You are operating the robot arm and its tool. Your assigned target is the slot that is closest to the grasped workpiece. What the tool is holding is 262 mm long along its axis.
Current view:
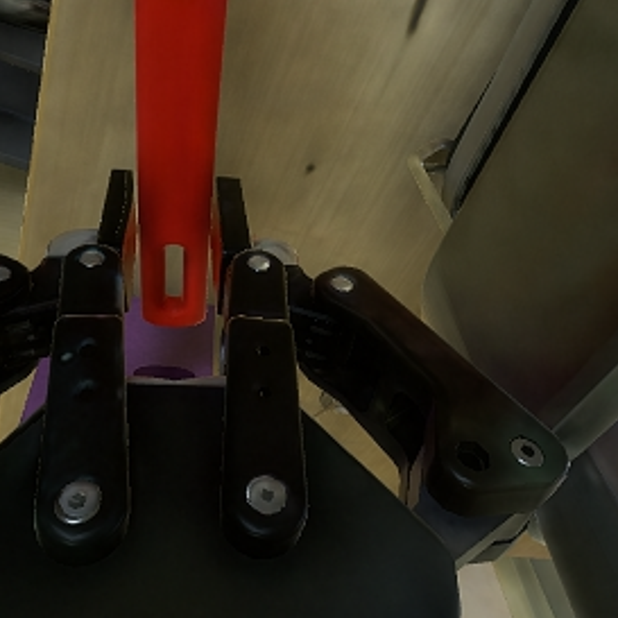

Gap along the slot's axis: 32.3 mm
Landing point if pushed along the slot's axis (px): (166, 378)
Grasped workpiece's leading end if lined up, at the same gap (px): (171, 319)
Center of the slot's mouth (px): (164, 377)
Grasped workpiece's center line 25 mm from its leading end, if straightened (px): (179, 266)
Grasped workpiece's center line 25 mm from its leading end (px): (175, 266)
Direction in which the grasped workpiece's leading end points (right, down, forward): [-0.10, 0.77, 0.63]
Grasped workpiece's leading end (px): (173, 320)

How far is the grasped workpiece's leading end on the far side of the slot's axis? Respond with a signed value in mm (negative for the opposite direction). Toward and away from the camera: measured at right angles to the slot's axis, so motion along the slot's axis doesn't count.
-0.4
